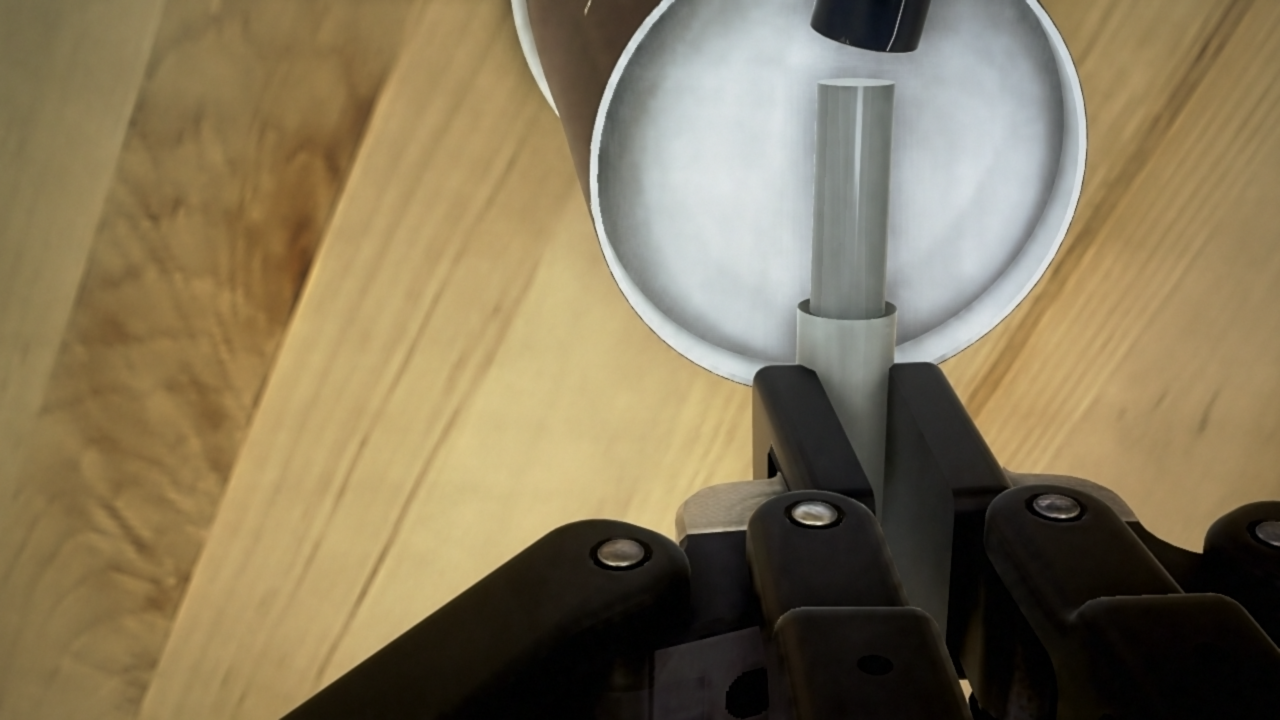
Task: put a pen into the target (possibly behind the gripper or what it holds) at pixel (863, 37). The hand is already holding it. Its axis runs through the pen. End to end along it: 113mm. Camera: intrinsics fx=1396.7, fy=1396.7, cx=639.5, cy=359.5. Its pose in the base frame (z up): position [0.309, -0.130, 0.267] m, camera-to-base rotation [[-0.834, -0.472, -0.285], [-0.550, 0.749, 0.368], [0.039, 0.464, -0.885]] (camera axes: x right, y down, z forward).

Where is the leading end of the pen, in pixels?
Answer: [855, 82]

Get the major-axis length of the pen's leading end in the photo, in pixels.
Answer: 79 px

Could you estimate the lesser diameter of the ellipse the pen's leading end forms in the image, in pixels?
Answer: 8 px

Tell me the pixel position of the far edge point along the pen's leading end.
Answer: [857, 78]

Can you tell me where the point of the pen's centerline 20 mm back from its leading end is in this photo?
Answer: [849, 252]

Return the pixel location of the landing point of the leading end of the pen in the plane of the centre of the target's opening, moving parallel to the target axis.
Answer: [867, 34]

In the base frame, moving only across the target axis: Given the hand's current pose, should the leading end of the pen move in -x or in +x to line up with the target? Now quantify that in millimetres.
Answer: +x, 0.8 mm

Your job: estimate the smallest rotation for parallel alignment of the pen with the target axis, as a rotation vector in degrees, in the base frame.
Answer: [-10, -4, -10]

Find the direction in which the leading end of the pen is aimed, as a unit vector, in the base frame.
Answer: [0.54, -0.82, -0.19]

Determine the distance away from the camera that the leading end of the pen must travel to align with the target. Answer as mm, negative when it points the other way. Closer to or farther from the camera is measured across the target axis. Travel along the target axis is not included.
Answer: -1.9

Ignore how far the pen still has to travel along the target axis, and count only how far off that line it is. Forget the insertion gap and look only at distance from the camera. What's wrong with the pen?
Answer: Too far from the camera.

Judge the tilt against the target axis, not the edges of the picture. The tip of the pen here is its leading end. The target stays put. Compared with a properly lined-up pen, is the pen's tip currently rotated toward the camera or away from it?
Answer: The tip is rotated 8° away from the camera.

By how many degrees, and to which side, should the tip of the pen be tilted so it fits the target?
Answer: 12° to the right

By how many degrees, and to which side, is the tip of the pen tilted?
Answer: 12° to the left
